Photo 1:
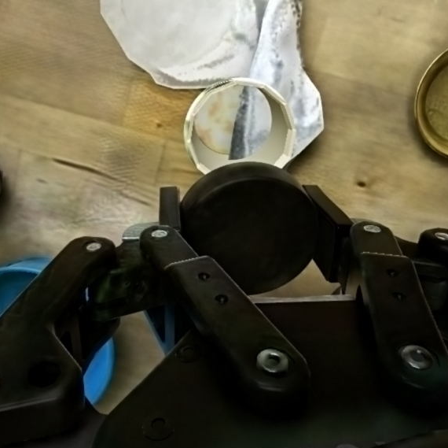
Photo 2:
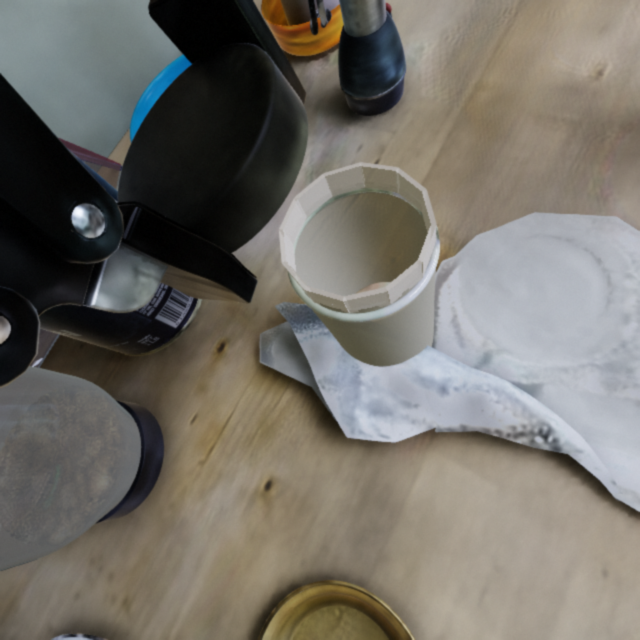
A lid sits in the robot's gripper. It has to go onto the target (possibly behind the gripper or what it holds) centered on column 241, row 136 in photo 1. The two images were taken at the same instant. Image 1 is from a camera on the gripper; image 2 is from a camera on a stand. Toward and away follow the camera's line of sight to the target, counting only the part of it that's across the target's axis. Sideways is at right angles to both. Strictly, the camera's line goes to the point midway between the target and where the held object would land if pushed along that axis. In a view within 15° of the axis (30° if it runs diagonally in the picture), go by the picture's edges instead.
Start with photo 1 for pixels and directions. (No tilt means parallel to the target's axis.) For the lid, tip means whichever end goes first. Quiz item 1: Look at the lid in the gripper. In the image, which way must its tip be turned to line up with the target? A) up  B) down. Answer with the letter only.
B
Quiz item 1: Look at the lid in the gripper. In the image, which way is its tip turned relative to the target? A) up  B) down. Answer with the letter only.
A
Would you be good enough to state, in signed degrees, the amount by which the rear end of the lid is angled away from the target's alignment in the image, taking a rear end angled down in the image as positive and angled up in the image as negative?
+14°
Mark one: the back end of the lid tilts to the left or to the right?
right
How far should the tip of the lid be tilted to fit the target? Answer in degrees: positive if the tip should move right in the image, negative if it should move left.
+5°
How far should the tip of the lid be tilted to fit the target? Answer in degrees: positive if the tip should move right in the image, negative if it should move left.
+5°
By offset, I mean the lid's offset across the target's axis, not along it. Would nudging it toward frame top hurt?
No
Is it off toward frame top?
No
